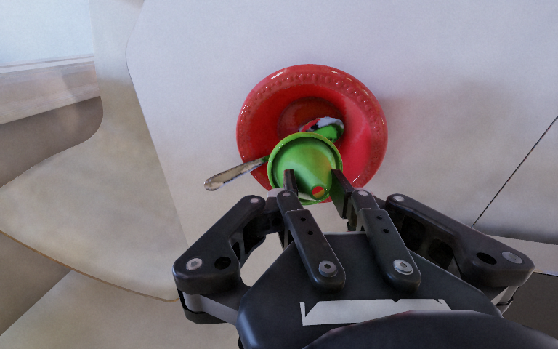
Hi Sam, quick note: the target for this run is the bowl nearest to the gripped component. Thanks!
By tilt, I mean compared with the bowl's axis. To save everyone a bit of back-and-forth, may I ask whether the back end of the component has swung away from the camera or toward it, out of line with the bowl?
Toward

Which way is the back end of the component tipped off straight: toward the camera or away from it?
The back end is tipped toward the camera.

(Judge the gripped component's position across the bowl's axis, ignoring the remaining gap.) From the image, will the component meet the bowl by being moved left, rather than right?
Yes

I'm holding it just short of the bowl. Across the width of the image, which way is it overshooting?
To the right.

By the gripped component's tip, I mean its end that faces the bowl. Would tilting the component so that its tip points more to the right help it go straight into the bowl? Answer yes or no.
yes

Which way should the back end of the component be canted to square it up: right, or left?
It should be canted left.

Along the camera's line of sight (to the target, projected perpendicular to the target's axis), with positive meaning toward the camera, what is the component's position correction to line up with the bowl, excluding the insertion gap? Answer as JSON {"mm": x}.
{"mm": 10.4}

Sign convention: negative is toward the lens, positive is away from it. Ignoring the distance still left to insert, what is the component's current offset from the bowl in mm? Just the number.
10.4

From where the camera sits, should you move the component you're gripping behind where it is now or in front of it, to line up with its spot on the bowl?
In front
